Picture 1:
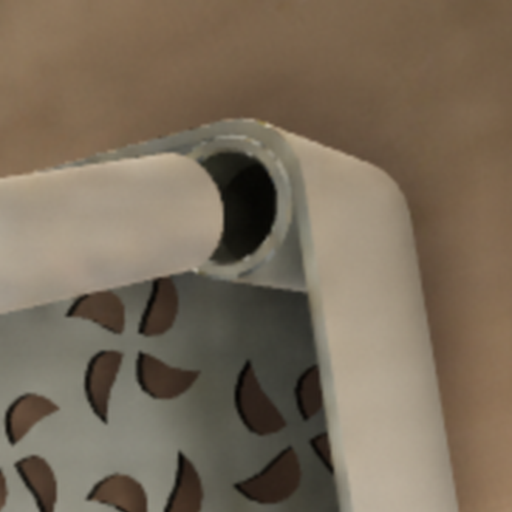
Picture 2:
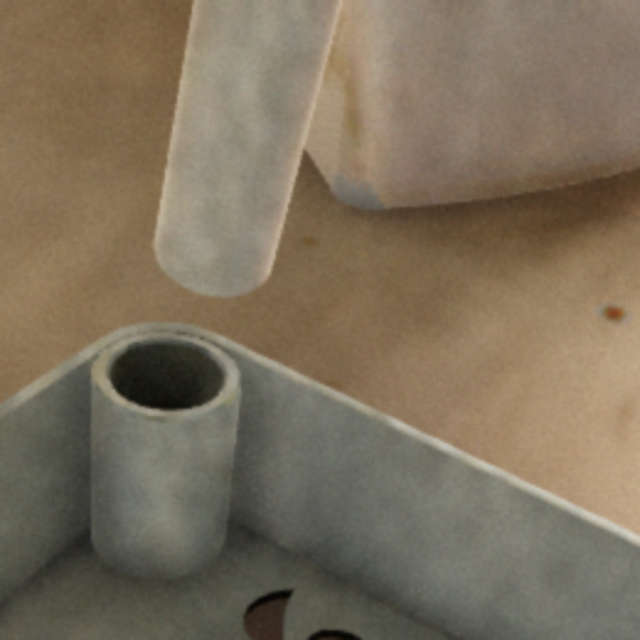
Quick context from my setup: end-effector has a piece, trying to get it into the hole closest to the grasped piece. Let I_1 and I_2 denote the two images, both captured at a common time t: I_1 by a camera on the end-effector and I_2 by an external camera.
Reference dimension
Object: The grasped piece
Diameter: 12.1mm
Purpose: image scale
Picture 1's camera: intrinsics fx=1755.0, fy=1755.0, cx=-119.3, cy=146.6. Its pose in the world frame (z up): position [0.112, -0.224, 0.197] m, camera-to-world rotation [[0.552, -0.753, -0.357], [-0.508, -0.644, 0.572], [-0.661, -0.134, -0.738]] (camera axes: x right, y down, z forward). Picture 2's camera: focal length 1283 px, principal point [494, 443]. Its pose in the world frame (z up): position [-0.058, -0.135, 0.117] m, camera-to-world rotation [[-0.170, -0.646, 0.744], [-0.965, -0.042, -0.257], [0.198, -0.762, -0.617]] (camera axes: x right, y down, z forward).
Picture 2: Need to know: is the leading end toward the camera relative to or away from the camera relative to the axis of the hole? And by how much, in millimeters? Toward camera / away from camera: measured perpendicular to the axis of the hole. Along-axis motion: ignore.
Away, 1 mm
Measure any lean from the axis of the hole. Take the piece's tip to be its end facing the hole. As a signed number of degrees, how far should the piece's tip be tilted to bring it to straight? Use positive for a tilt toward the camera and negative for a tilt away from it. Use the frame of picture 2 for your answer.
+12°
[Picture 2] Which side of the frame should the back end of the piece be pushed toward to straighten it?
Left
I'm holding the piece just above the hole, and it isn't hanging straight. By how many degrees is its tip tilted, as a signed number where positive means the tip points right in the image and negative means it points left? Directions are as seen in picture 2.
-5°
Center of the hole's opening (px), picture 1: [224, 206]
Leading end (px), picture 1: [175, 212]
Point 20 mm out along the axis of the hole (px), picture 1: [123, 184]
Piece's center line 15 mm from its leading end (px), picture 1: [82, 230]
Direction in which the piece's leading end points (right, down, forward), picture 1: [0.72, -0.09, 0.69]
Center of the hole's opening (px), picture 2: [167, 373]
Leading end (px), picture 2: [213, 255]
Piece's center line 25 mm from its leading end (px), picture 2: [255, 60]
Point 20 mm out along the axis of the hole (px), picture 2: [175, 216]
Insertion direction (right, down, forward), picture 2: [-0.20, 0.76, 0.62]
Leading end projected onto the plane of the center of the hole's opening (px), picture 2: [204, 372]
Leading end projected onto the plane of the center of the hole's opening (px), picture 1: [251, 227]
